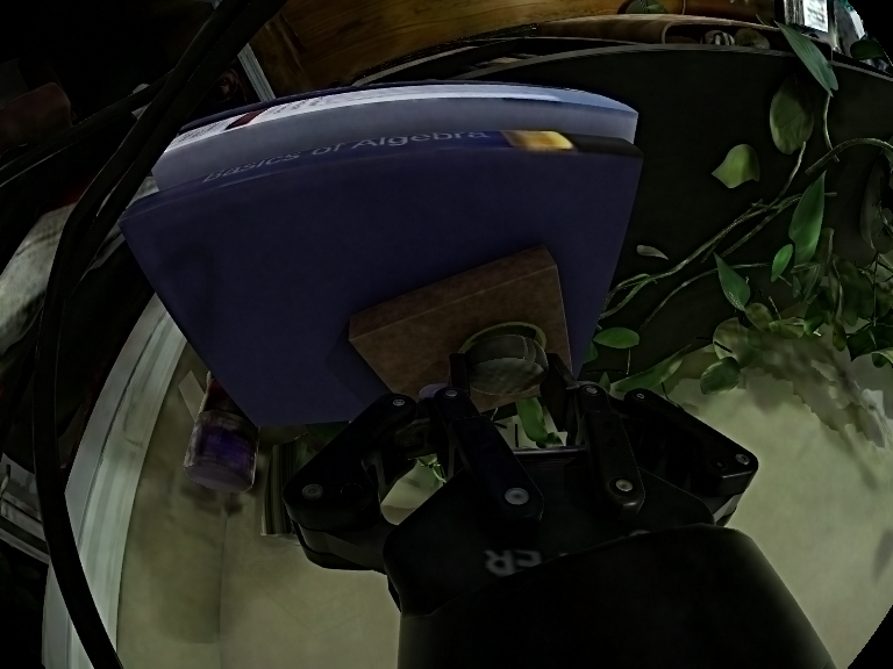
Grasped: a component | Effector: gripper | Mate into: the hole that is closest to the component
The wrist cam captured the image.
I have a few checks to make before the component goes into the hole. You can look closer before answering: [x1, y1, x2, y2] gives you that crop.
[430, 270, 590, 430]
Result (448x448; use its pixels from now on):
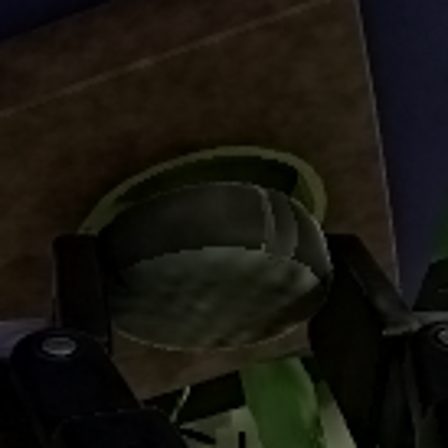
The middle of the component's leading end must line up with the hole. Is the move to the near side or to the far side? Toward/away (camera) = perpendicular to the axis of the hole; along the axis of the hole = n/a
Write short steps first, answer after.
Leading end at [203, 234], hole at [202, 232]
Gap along the axis ≈ 4.0 mm
Pushed straight in, it lands at [198, 217]
Its miss has a component of 15.7 px to the near side
Scale that way ≈ 3.61 px/mm
Offset = 15.7 / 3.61 = 4.3 mm
So: far side
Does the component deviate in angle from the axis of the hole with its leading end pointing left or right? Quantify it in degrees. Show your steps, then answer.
Leading end at [203, 234]
10 mm back along its center line: [209, 283]
If it were straight, that would be at [217, 278]
The difference has a component of 9.7 px left
At about 6.02 px/mm, that's 9.7 / 6.02 = 1.6 mm
Its back end leans asin(1.6 / 10) = 9° that way, so its leading end points right
So: 9° right
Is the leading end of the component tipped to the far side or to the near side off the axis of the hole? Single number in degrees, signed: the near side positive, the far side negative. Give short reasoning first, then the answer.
If it were straight, the component would be seen about 51° from end-on
It's seen about 55° from end-on
Its back end leans 55 - 51 = 4° to the far side, so its leading end points to the near side
So: 4
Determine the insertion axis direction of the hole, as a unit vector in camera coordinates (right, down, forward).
[-0.13, -0.70, 0.70]
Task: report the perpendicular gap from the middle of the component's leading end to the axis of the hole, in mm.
4.4
